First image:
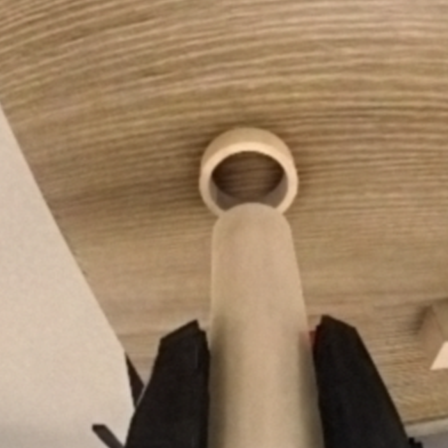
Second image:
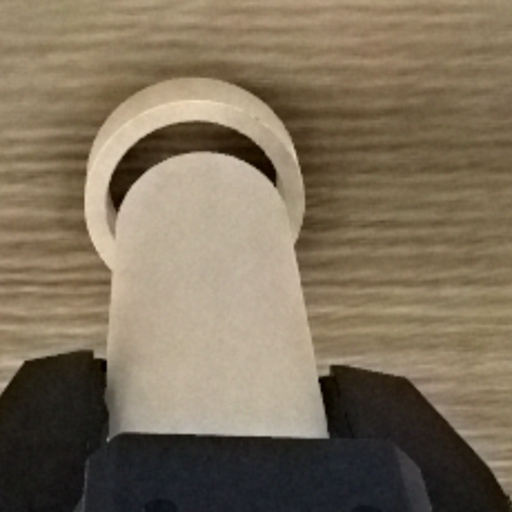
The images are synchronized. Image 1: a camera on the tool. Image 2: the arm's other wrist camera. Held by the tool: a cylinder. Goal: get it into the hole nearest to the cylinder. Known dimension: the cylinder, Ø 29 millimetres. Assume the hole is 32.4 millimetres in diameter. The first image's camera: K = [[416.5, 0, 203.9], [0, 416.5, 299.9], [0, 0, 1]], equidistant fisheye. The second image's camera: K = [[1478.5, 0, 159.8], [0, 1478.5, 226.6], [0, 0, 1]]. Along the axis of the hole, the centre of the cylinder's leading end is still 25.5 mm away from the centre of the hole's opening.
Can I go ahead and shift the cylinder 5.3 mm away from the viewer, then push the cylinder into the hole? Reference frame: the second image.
Yes. It's already straight, so go ahead.
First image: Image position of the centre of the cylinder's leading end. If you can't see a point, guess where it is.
(251, 234)
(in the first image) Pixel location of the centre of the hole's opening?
(248, 186)
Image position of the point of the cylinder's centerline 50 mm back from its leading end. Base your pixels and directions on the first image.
(259, 342)
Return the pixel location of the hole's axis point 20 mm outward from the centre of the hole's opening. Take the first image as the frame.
(251, 214)
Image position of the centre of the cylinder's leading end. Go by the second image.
(202, 232)
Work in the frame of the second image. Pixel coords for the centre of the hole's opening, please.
(194, 205)
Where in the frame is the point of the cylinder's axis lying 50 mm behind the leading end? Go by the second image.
(210, 380)
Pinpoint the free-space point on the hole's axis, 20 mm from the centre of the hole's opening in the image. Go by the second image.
(198, 249)
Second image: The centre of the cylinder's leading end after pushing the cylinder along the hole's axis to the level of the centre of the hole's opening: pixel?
(197, 178)
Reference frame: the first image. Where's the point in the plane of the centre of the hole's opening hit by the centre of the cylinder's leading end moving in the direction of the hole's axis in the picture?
(248, 197)
